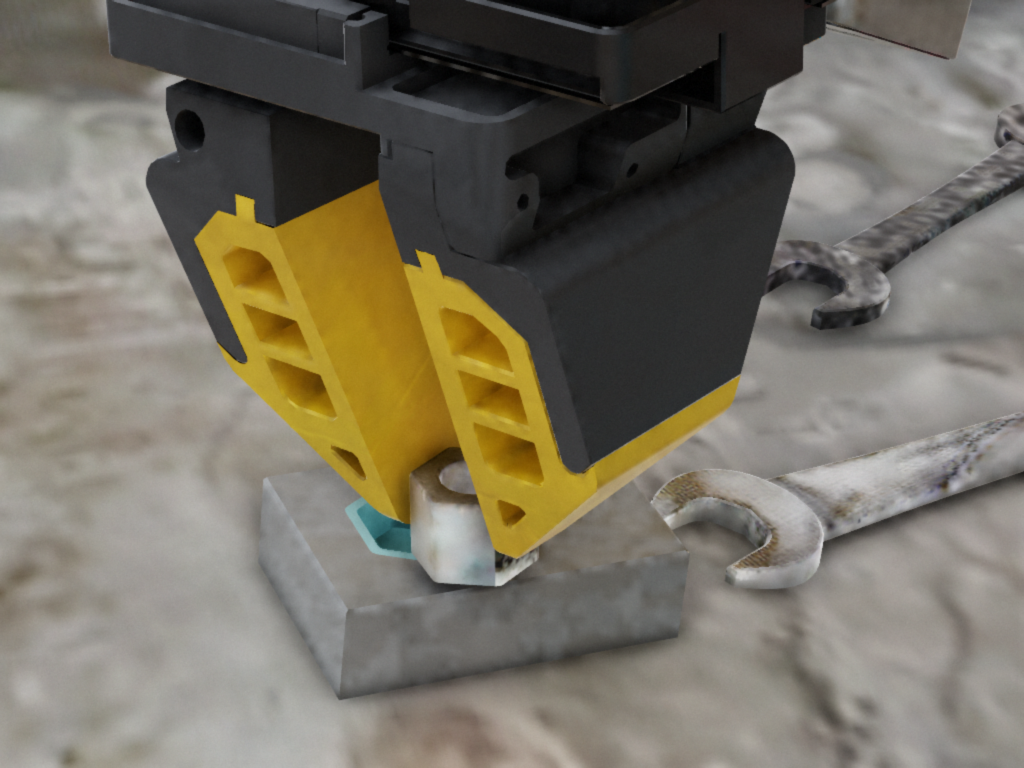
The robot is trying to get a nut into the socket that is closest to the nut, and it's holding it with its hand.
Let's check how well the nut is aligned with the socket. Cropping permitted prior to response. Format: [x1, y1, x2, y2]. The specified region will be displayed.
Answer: [260, 380, 620, 740]
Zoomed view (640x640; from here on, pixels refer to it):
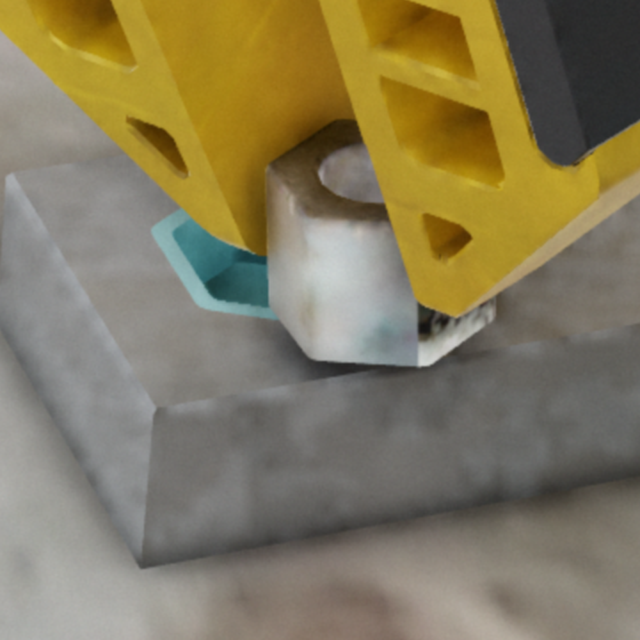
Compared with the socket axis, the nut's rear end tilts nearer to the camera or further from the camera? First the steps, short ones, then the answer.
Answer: If it were straight, the nut would be seen about 55° from end-on
It's seen about 58° from end-on
Its rear end leans 58 - 55 = 3° further from the camera, so its lower end points nearer to the camera
Answer: further
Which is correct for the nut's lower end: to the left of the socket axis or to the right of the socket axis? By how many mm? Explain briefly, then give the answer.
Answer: Lower end at (381, 309), socket at (288, 249)
Gap along the axis ≈ 2.9 mm
Pushed straight in, it lands at (379, 336)
Its miss has a component of 99.0 px to the right
Scale that way ≈ 11.47 px/mm
Offset = 99.0 / 11.47 = 8.6 mm
Answer: 8.6 mm right
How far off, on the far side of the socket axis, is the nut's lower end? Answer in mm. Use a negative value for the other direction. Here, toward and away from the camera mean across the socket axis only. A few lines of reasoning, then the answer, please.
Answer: Lower end at (381, 309), socket at (288, 249)
Gap along the axis ≈ 2.9 mm
Pushed straight in, it lands at (379, 336)
Its miss has a component of 78.0 px nearer to the camera
Scale that way ≈ 6.62 px/mm
Offset = 78.0 / 6.62 = 11.8 mm
Answer: -11.8
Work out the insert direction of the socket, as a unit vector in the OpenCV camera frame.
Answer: [-0.09, 0.84, 0.53]
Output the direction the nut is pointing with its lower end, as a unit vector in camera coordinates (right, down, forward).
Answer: [0.00, 0.87, 0.49]
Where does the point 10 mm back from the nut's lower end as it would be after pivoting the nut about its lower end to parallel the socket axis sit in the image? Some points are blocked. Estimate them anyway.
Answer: (391, 214)
